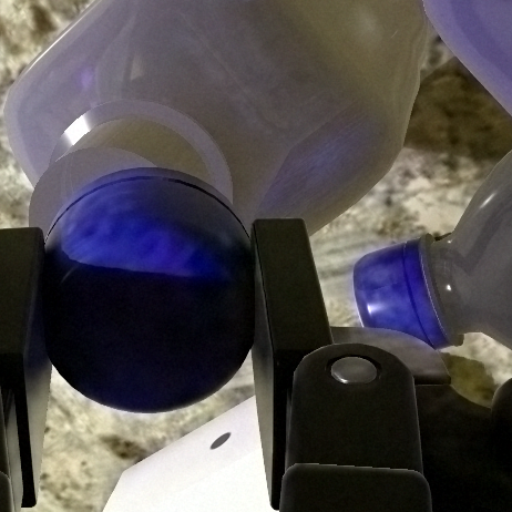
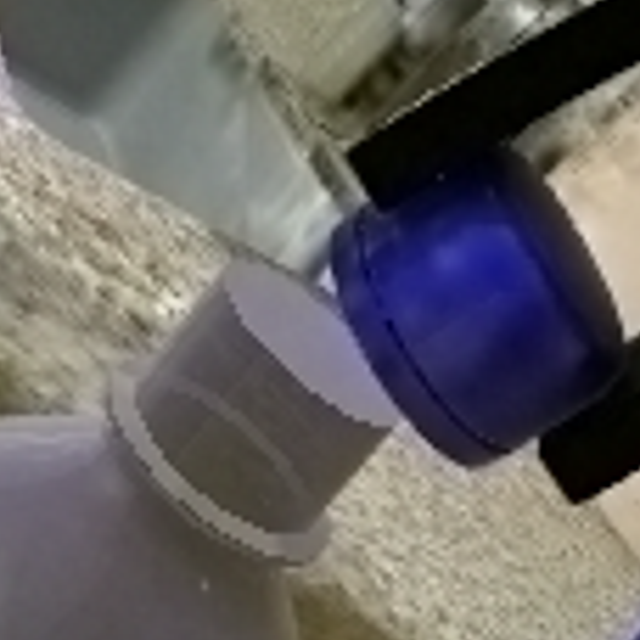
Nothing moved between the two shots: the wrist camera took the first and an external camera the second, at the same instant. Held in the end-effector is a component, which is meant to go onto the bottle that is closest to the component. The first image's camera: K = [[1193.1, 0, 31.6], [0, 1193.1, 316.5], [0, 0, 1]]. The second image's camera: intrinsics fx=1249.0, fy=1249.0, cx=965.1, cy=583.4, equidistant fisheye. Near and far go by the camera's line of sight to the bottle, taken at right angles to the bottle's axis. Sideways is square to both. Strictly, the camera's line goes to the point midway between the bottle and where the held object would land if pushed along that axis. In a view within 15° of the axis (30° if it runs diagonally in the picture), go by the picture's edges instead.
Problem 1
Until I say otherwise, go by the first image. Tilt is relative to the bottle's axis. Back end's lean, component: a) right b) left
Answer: a
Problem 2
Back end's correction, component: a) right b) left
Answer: b
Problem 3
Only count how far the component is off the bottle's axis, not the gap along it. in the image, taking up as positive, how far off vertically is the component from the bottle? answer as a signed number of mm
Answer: -1 mm
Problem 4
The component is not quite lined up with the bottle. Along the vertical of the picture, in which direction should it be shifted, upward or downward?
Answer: Upward
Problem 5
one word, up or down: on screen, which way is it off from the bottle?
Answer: down
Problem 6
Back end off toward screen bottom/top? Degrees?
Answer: Toward screen bottom, 5°
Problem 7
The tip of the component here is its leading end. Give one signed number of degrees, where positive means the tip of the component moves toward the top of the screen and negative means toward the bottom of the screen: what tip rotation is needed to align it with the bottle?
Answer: -5
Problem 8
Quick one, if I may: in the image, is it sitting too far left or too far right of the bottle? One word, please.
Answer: right
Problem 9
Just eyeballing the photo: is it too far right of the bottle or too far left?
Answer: It's too far right.
